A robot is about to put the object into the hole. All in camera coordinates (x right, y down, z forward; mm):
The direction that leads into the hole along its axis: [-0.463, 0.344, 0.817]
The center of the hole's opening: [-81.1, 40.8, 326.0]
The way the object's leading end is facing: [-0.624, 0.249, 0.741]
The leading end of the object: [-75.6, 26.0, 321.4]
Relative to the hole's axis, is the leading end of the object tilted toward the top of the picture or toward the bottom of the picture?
Up
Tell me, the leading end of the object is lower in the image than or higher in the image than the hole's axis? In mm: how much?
Higher, 11.9 mm
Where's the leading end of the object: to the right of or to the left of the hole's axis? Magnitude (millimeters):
Right, 0.2 mm
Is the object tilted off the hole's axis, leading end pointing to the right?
No
